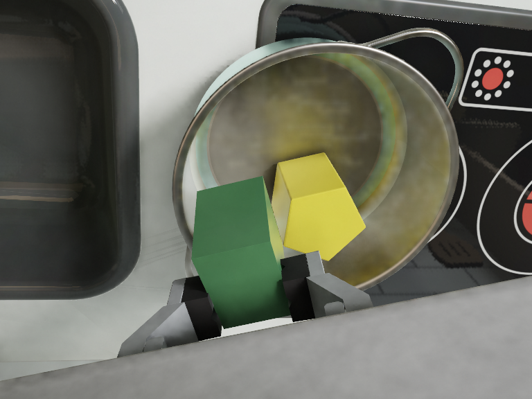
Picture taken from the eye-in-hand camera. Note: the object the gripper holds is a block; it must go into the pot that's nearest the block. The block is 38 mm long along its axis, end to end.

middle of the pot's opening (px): [319, 193]
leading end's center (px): [242, 219]
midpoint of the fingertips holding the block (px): [250, 278]
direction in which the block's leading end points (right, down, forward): [-0.07, -0.60, 0.80]
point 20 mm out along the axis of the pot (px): [332, 218]
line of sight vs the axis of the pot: 32°
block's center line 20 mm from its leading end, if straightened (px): [246, 247]
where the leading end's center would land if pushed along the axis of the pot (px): [241, 214]
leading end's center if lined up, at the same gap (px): [322, 198]
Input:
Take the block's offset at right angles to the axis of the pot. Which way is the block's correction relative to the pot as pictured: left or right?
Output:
Right
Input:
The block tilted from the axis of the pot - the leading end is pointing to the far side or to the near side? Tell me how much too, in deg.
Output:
near side, 6°
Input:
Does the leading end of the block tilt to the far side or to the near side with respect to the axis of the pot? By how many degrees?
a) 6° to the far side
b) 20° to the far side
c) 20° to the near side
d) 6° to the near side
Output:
d
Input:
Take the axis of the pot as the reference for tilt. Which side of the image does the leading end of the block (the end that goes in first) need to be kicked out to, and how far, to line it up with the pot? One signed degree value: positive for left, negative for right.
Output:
5°
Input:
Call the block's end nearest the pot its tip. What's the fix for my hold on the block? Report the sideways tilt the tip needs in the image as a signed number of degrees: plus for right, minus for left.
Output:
-5°
